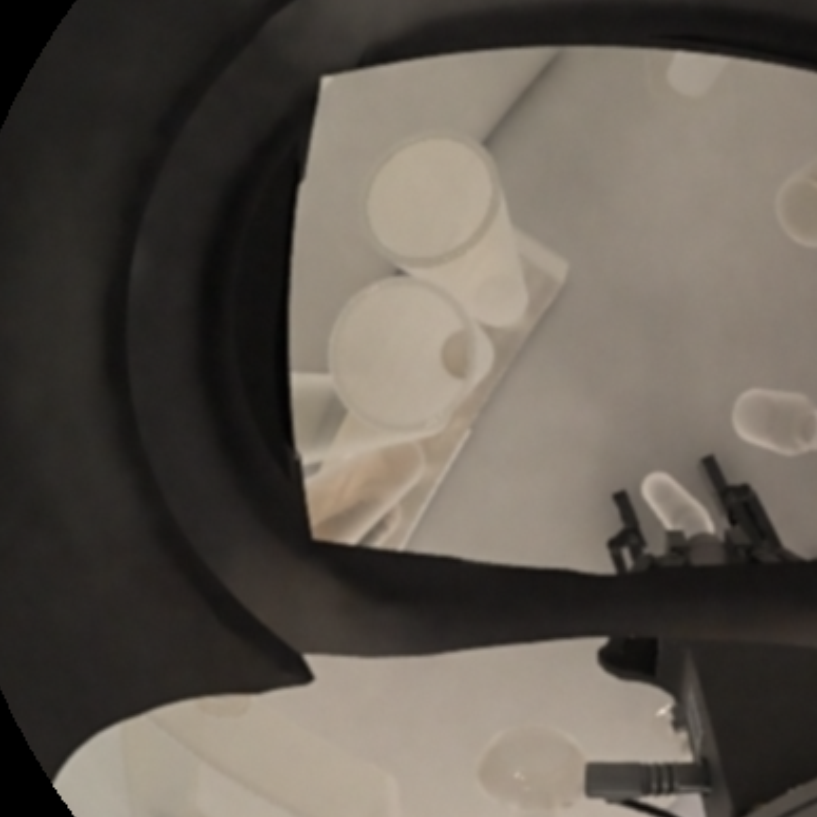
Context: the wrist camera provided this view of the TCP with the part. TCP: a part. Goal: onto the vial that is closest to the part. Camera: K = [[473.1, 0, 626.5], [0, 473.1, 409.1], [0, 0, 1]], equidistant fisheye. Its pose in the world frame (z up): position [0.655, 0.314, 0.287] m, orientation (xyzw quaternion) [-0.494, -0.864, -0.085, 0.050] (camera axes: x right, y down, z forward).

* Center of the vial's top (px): (698, 532)
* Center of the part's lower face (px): (701, 551)
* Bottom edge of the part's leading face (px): (700, 571)
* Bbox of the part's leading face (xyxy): [679, 531, 723, 571]
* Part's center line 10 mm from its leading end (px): (705, 561)
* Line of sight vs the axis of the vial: 28°
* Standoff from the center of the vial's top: 3.0 mm
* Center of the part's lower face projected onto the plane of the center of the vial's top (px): (699, 549)
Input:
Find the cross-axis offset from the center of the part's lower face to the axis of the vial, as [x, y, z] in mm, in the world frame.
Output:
[-6.5, -5.2, 0.0]
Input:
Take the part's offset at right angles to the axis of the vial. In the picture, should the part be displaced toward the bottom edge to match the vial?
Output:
No
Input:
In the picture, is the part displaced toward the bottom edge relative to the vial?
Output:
Yes
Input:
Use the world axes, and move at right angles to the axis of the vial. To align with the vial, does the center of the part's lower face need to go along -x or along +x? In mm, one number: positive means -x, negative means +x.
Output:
6.5
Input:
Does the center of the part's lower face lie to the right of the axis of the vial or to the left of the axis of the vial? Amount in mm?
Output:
Right, 1.1 mm
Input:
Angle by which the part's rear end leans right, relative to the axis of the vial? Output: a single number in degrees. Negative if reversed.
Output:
-8
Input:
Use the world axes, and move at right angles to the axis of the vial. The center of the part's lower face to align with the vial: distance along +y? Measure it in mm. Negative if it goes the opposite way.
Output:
-5.2
